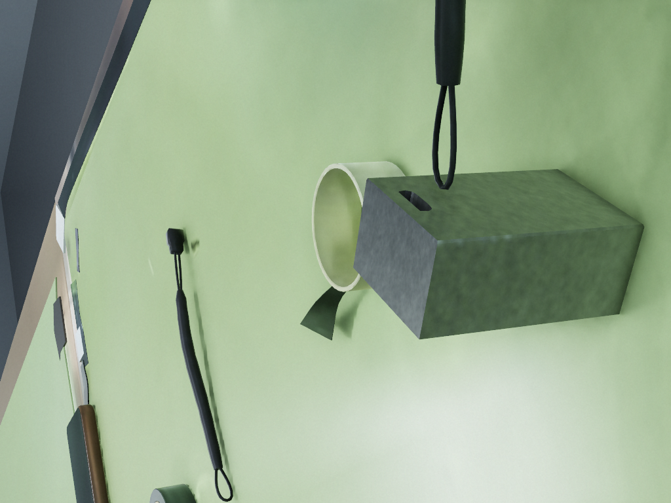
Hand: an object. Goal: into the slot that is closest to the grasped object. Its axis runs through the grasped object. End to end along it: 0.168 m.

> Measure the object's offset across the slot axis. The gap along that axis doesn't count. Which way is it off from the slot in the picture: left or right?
Right

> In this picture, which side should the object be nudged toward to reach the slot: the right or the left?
It should be nudged toward the left.

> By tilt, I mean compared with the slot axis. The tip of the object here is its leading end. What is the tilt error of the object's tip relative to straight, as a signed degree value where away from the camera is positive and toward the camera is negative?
+3°

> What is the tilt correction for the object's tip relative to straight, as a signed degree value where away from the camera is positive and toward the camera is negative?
-3°

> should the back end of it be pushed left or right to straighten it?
right

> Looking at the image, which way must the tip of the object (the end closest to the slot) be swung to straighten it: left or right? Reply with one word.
left

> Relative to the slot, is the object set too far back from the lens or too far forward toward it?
Too far back from the lens, 2.9 mm.

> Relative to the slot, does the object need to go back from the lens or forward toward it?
Forward toward the lens, 2.9 mm.
